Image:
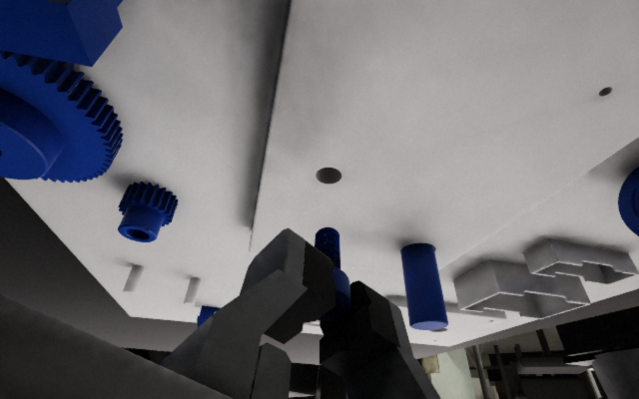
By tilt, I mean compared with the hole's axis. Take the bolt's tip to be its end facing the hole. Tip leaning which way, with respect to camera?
Away from the camera.

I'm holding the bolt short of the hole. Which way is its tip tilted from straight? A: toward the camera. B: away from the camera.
B

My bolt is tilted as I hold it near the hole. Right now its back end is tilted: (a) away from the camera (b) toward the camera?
b

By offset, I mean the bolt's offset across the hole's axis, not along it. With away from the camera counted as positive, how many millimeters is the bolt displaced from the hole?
6.1 mm
